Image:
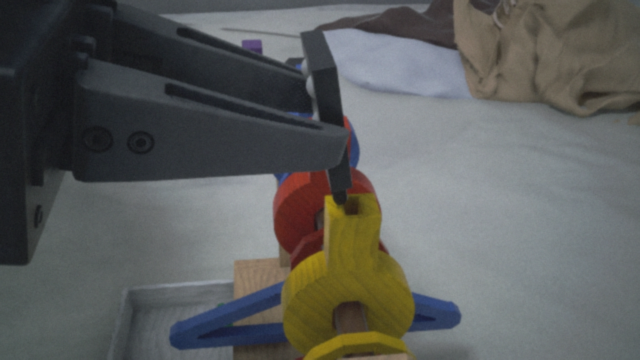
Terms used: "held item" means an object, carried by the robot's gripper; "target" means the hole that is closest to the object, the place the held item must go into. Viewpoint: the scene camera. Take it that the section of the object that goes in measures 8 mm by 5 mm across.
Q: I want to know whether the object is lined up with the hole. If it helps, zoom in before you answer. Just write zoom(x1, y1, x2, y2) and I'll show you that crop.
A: zoom(290, 160, 390, 260)
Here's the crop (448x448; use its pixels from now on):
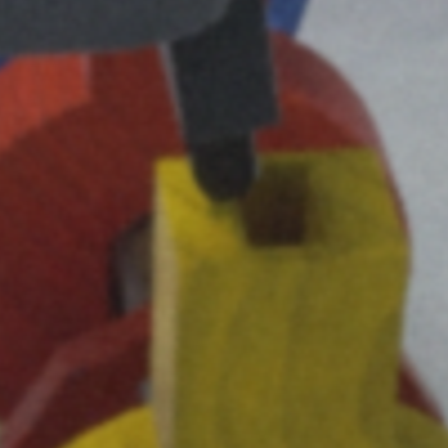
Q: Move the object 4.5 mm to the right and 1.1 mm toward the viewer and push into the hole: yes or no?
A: No. Swing the object's upper end 8.6 deg to the right and 2.3 deg away from the viewer, pivoting on its leading end. Then make that move, and push it straight in.
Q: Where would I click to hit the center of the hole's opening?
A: (280, 203)
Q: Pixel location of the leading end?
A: (223, 179)
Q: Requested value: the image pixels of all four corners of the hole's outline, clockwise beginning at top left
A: (226, 168), (313, 163), (336, 239), (245, 244)
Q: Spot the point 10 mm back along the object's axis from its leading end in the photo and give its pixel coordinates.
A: (208, 76)
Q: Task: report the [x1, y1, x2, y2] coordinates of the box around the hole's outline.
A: [226, 163, 336, 244]
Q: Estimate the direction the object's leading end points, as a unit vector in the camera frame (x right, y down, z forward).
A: [0.14, 0.81, 0.58]
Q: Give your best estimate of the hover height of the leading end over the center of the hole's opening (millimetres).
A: 1.2
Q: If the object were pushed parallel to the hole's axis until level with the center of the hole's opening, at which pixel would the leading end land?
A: (223, 192)
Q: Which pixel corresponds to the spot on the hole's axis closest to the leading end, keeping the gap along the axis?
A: (281, 190)
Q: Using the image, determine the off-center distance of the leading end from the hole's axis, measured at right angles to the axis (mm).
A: 4.7
